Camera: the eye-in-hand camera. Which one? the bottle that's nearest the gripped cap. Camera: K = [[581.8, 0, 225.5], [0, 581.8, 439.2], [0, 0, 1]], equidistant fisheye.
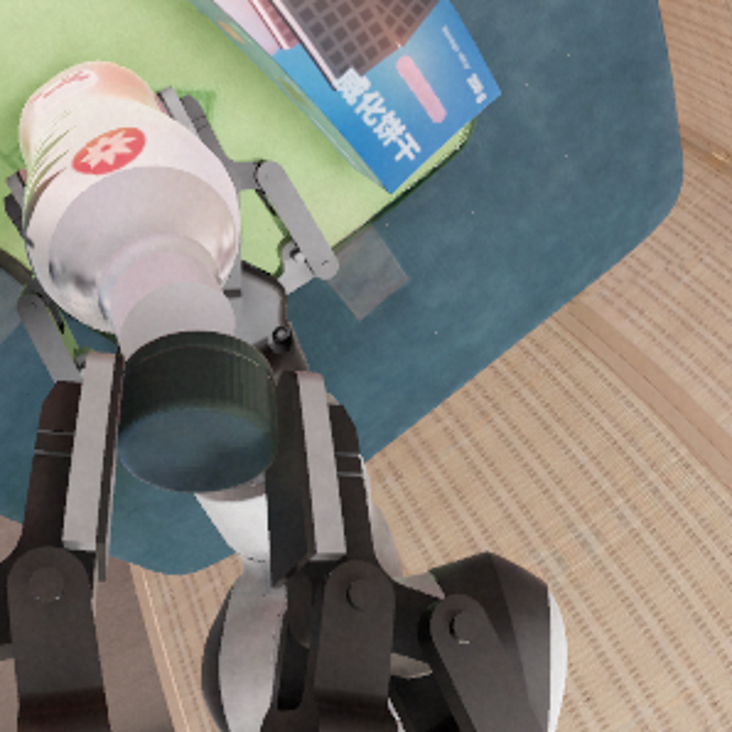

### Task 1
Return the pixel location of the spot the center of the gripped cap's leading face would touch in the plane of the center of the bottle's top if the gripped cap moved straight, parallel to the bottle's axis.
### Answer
(176,335)

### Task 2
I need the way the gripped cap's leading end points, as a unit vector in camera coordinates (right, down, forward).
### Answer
[-0.04, -0.82, 0.57]

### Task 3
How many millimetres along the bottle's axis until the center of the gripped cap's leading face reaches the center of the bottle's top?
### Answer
17.1 mm

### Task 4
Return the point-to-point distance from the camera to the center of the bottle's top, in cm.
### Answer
13.2 cm

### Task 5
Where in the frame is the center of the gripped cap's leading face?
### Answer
(196,384)

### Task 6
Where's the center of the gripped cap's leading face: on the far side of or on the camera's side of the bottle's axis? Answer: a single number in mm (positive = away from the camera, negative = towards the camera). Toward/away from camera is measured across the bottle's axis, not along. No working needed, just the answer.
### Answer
0.2

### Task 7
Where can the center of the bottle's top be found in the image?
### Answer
(178,334)

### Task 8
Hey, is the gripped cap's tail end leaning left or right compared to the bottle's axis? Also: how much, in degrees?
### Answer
16.6° left

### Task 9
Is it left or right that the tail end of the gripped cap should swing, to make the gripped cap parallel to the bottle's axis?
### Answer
right

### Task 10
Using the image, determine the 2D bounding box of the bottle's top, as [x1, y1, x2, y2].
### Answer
[119, 283, 234, 380]

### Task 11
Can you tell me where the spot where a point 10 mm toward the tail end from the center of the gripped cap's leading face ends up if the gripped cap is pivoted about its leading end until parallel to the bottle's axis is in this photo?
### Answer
(210,417)

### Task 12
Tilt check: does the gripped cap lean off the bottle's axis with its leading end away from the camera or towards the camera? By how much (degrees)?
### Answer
3.4° towards

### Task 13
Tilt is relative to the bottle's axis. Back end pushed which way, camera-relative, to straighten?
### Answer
Toward the camera.

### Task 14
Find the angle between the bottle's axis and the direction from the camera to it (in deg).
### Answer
38.7
